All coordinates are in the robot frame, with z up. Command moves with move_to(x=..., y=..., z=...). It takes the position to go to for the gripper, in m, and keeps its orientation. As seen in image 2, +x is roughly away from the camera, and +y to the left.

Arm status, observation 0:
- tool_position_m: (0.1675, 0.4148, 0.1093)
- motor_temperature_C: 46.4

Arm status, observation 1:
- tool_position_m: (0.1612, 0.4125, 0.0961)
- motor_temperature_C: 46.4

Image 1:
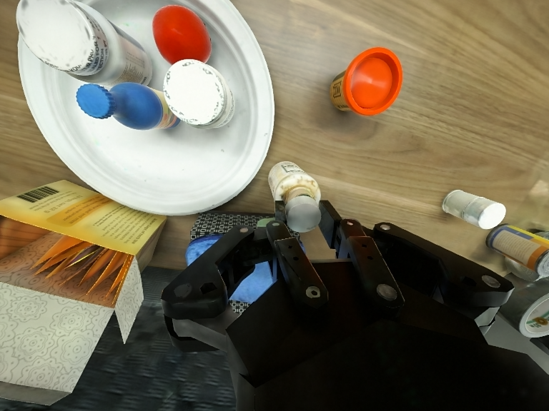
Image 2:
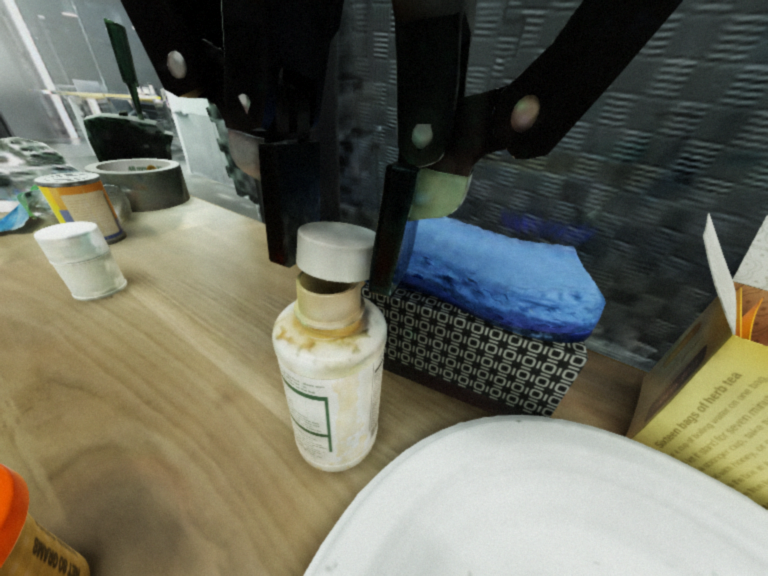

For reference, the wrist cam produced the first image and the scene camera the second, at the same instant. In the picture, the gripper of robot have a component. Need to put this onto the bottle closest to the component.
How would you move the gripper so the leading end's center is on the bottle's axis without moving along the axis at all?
move_to(x=0.1596, y=0.4160, z=0.0961)
